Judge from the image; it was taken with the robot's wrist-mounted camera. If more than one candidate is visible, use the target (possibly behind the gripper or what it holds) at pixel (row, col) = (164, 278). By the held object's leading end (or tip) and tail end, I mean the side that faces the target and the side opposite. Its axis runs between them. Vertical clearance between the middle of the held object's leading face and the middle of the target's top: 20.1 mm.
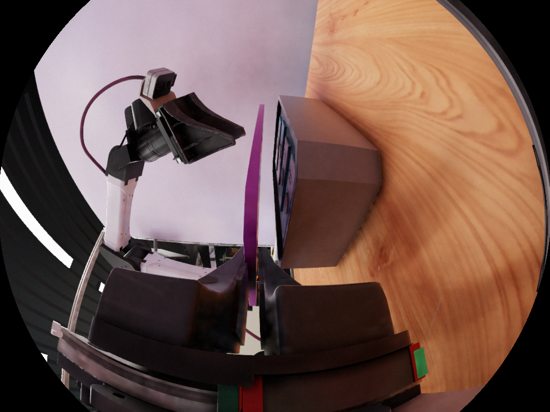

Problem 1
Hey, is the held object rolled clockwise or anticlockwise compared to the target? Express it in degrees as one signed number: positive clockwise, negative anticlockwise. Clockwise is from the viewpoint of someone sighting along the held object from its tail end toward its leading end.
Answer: 1
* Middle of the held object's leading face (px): (259, 188)
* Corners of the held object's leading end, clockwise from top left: (264, 101), (256, 310), (257, 214), (260, 182)
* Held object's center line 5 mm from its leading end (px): (254, 188)
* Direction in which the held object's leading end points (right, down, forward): [1.00, 0.04, 0.08]
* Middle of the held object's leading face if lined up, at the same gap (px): (260, 164)
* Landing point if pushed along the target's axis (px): (279, 189)
